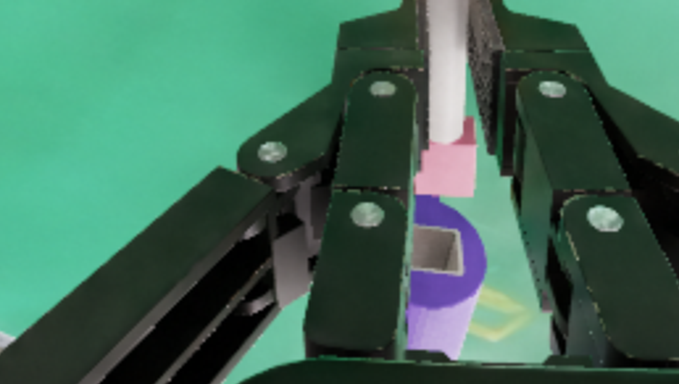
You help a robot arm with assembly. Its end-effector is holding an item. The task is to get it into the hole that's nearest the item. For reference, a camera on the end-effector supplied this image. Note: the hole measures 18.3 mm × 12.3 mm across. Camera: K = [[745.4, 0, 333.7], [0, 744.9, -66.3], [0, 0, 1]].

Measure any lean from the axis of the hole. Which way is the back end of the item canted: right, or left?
It's canted left.

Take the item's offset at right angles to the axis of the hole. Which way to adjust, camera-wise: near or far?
Near.

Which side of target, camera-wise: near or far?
Far.
